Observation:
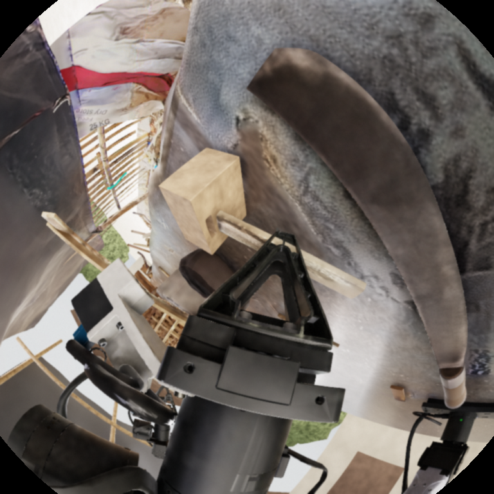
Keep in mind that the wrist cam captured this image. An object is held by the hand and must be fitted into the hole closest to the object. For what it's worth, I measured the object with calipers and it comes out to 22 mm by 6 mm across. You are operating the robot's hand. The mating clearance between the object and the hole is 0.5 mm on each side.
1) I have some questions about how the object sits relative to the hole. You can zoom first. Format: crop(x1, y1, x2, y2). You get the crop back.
crop(190, 150, 290, 250)
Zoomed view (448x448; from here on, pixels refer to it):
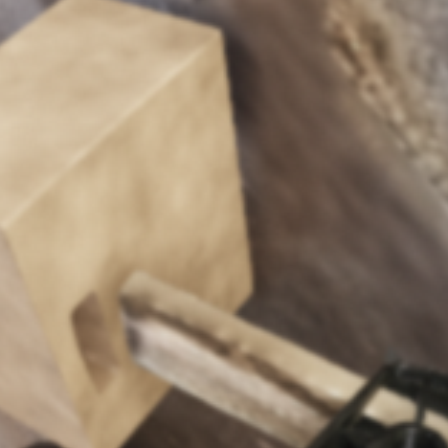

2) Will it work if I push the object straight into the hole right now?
Not yet. Swing the object's tail end 6° towards the camera, pivoting on its leading end. Shift the object 7 mm down in the image. Then push it straight in.

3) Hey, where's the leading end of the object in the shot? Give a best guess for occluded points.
(134,319)

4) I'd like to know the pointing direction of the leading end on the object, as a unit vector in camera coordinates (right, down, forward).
[-0.86, -0.44, 0.25]

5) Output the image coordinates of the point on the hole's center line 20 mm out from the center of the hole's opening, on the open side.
(189,396)

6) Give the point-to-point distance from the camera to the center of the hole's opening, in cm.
16.2 cm

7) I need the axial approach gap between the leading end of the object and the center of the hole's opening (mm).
4

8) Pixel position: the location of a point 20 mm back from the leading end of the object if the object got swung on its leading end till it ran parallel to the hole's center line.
(231,369)

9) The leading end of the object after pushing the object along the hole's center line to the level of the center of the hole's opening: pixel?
(114,310)
